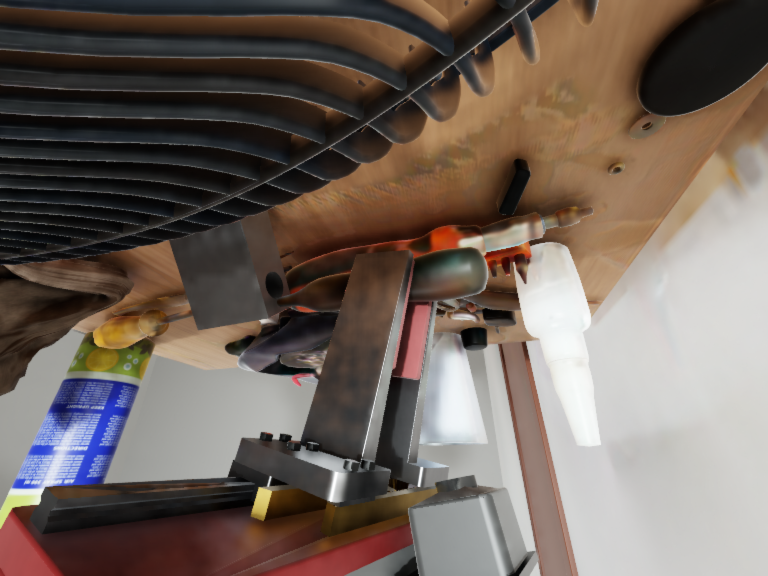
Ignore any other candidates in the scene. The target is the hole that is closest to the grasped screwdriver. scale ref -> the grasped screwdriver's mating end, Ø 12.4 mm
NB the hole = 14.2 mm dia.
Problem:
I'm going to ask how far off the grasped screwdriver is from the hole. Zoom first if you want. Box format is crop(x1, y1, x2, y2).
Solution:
crop(240, 230, 360, 350)
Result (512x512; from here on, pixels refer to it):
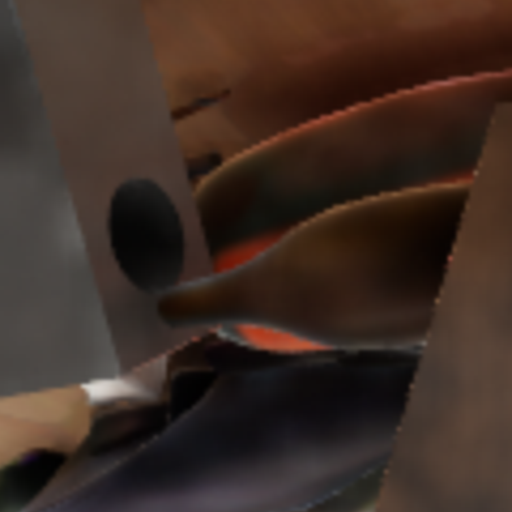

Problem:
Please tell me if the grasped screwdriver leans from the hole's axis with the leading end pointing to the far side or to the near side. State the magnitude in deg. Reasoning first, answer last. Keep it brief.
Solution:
If it were straight, the grasped screwdriver would be seen about 54° from end-on
It's seen about 44° from end-on
Its rear end leans 54 - 44 = 10° to the near side, so its leading end points to the far side
So: 10° to the far side

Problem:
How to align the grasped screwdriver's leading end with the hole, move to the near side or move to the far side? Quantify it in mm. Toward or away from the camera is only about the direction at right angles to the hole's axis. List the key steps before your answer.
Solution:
Leading end at (166, 308), hole at (148, 235)
Gap along the axis ≈ 0.2 mm
Pushed straight in, it lands at (165, 308)
Its miss has a component of 1.6 px to the far side
Scale that way ≈ 5.13 px/mm
Offset = 1.6 / 5.13 = 0.3 mm
So: 0.3 mm to the near side
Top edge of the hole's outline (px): (135, 176)
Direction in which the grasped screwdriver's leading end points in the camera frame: [-0.86, 0.14, 0.48]
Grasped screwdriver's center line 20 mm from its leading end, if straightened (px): (311, 281)
